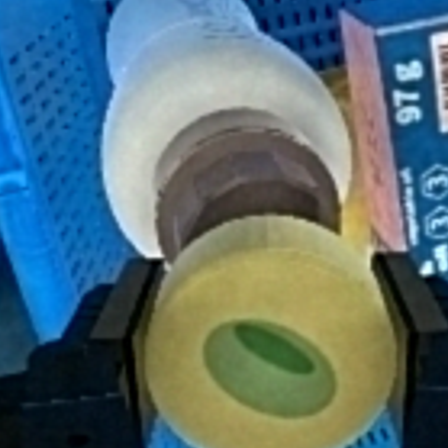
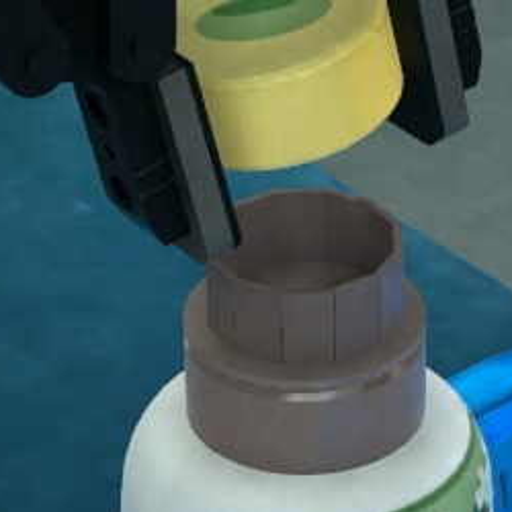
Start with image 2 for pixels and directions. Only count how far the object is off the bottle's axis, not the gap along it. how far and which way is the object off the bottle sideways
3 mm left
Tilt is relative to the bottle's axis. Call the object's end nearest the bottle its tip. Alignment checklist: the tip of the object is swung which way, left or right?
right
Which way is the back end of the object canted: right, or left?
It's canted left.
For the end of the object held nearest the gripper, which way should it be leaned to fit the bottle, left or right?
right
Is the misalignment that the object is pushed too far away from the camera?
No
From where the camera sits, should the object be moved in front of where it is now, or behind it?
behind
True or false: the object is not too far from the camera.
True
